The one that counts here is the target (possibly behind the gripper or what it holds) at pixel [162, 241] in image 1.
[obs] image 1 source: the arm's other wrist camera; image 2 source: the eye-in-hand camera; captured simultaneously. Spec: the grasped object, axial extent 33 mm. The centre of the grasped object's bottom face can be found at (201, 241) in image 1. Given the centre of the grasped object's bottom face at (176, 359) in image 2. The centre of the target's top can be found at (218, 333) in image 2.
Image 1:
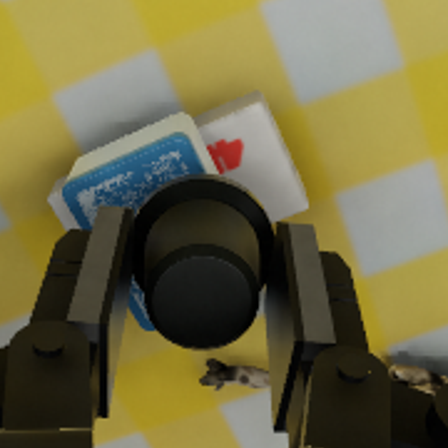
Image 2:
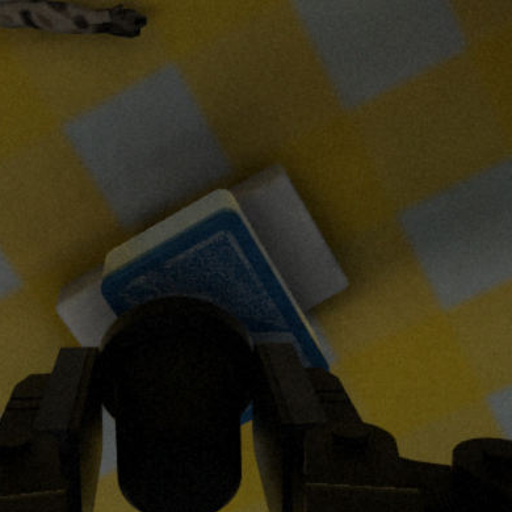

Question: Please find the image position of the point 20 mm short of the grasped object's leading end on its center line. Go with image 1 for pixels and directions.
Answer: (201, 275)
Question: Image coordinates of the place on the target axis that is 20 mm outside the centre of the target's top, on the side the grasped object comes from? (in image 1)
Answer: (155, 289)
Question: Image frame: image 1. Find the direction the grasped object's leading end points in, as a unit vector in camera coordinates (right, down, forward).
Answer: [0.00, -0.36, 0.93]
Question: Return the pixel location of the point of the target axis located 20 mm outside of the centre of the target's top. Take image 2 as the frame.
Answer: (226, 381)
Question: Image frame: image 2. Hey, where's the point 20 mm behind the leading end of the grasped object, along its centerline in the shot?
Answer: (178, 429)
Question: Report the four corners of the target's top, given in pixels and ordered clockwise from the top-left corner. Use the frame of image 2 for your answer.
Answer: (93, 286), (233, 205), (336, 377), (204, 447)
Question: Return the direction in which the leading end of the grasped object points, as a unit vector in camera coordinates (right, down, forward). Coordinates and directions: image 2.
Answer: [-0.03, -0.50, 0.86]
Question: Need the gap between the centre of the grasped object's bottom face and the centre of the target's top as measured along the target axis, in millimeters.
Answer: 5 mm
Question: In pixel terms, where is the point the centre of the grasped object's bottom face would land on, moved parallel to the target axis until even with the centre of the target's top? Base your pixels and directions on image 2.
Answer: (176, 349)
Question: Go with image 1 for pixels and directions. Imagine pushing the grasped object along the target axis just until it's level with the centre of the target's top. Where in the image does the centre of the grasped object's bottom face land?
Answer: (201, 232)
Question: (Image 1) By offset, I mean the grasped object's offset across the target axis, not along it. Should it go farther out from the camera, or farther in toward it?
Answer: Farther out from the camera, 3 mm.
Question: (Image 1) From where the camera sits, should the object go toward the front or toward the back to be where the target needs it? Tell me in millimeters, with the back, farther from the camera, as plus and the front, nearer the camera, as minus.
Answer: +3 mm
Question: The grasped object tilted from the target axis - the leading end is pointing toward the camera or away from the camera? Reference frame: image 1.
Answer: Away
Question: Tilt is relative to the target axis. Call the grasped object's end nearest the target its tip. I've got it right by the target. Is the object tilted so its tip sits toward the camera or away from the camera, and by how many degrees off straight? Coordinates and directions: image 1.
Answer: Tip away from the camera, 10.0°
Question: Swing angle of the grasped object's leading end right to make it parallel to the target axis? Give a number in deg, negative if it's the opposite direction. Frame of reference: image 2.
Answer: -1.4
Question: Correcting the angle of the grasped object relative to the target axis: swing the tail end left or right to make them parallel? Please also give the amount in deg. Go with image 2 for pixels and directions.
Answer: Right, 1.4°
